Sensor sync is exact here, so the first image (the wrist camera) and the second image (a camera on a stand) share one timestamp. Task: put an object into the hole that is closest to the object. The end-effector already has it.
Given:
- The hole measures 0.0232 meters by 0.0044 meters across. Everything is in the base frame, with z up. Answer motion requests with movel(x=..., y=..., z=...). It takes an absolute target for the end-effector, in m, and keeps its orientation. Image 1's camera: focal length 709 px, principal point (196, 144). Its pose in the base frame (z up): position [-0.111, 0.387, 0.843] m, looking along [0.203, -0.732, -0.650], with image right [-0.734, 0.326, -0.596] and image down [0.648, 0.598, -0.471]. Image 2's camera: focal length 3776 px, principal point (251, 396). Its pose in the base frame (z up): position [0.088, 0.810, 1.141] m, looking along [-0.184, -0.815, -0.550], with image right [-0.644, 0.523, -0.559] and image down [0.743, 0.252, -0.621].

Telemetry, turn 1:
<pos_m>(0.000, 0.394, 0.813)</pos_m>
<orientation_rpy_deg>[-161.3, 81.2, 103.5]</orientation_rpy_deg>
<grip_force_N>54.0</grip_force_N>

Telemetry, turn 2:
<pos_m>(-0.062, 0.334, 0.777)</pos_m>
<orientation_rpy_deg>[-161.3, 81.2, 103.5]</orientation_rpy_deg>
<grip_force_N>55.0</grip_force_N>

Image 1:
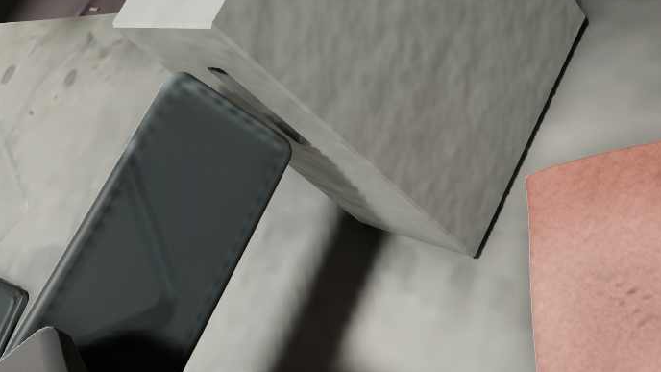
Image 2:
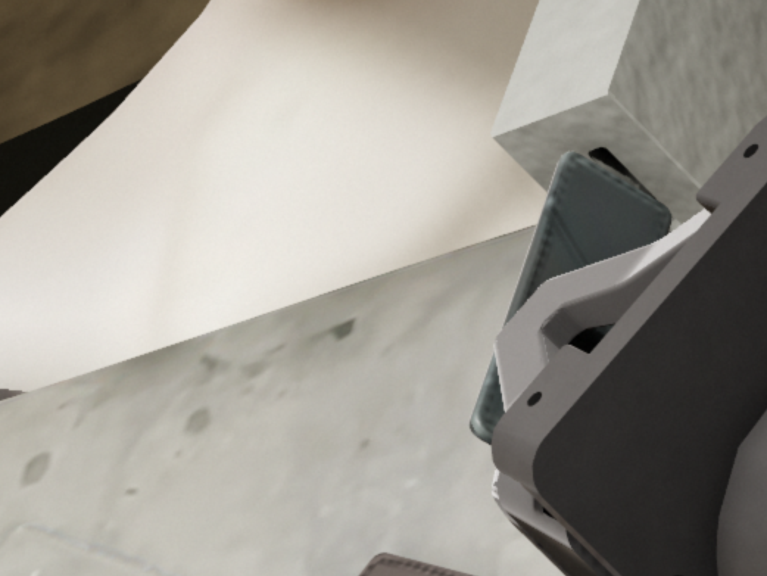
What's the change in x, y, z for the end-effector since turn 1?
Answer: (-0.062, -0.060, -0.036)
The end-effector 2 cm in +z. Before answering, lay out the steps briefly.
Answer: Now at (-0.062, 0.334, 0.777)
Move by (0.000, 0.000, 0.020)
x: -0.062 + 0.000 = -0.062
y: 0.334 + 0.000 = 0.334
z: 0.777 + 0.020 = 0.797
Answer: movel(x=-0.062, y=0.334, z=0.797)
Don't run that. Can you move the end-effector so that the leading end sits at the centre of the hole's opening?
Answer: movel(x=-0.064, y=0.332, z=0.771)
